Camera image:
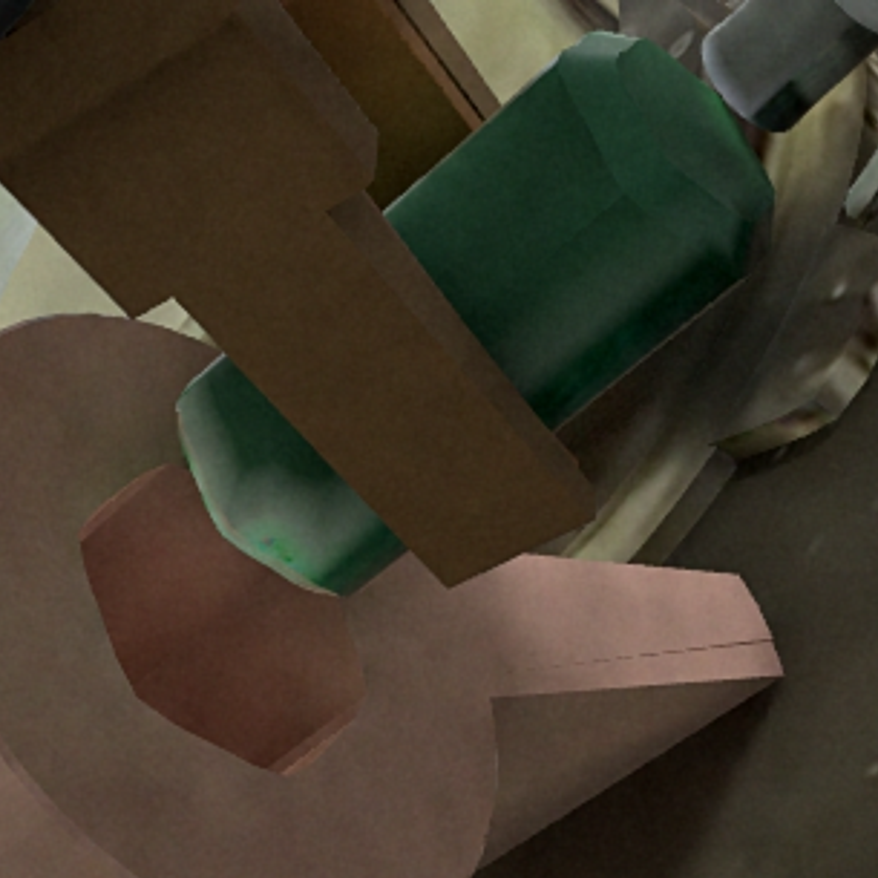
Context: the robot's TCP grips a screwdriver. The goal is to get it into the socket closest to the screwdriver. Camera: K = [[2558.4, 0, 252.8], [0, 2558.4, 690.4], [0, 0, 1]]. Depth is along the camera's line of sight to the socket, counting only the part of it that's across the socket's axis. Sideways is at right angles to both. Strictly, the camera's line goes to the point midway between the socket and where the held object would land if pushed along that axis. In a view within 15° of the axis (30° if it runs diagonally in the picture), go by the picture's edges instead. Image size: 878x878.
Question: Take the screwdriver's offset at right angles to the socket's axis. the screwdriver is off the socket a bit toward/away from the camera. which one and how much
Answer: away, 6.3 mm
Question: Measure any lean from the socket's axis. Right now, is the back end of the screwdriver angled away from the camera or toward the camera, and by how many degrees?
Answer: Away from the camera, 5 degrees
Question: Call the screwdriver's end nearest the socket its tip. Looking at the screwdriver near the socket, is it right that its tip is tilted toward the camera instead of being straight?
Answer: Yes
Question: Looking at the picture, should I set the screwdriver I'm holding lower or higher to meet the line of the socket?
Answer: lower
